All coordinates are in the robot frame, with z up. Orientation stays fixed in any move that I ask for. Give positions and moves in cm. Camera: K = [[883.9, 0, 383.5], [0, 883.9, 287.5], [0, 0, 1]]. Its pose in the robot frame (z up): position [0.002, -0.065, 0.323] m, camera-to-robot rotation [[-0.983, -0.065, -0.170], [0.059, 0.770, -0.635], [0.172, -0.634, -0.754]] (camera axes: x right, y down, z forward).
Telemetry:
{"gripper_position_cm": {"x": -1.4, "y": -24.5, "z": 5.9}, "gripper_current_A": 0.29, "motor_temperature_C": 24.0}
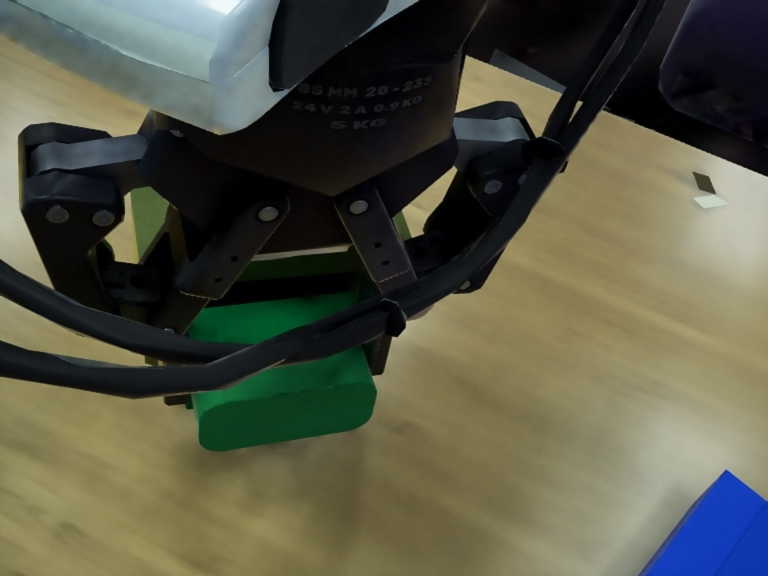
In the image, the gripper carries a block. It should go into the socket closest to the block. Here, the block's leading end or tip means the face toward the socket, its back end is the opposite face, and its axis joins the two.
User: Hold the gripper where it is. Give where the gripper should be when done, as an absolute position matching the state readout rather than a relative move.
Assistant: {"x": -1.4, "y": -24.5, "z": 5.9}
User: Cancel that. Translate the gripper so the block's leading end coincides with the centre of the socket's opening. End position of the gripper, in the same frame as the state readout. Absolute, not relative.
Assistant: {"x": -1.7, "y": -25.5, "z": 6.1}
